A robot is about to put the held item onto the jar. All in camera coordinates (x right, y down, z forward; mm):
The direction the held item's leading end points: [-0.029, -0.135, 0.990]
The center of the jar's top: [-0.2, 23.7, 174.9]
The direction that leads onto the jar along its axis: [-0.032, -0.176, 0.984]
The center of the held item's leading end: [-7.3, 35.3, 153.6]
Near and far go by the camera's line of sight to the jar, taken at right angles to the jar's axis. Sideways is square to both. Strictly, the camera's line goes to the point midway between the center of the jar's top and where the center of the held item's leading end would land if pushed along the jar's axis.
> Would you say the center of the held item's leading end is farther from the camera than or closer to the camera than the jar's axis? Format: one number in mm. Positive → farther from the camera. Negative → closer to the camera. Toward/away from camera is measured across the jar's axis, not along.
8

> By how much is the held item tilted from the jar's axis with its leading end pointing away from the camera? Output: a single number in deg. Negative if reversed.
2

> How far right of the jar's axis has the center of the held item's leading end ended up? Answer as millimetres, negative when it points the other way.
-8
